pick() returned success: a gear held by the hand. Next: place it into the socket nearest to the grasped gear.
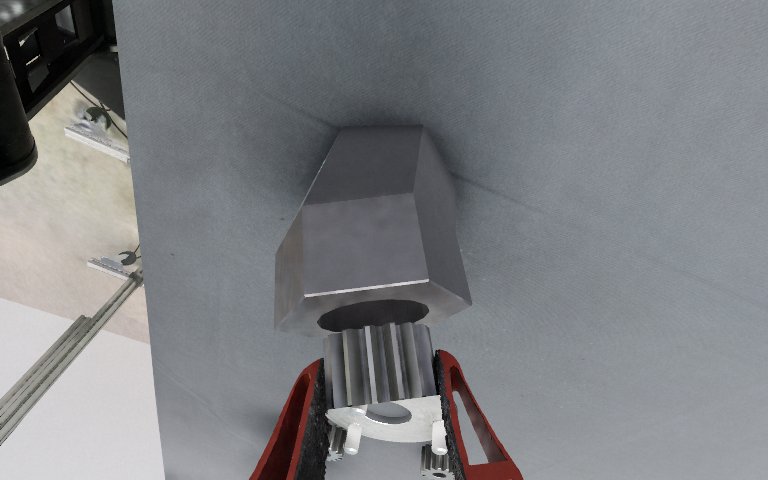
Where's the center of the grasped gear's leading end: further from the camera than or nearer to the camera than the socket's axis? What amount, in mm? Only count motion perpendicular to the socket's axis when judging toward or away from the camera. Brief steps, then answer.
Leading end at (376, 333), socket at (373, 318)
Gap along the axis ≈ 4.5 mm
Pushed straight in, it lands at (375, 322)
Its miss has a component of 4.6 px further from the camera
Scale that way ≈ 0.67 px/mm
Offset = 4.6 / 0.67 = 6.9 mm
Answer: further, 6.9 mm

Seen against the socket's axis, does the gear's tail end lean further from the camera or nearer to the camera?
further
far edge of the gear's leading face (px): (377, 341)
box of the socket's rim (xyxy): [317, 299, 428, 333]
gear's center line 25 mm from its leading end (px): (383, 401)
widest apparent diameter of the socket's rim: 111 px
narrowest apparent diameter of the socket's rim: 31 px
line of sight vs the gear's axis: 81°
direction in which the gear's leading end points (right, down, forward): [-0.12, -0.91, 0.39]
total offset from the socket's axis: 6.8 mm
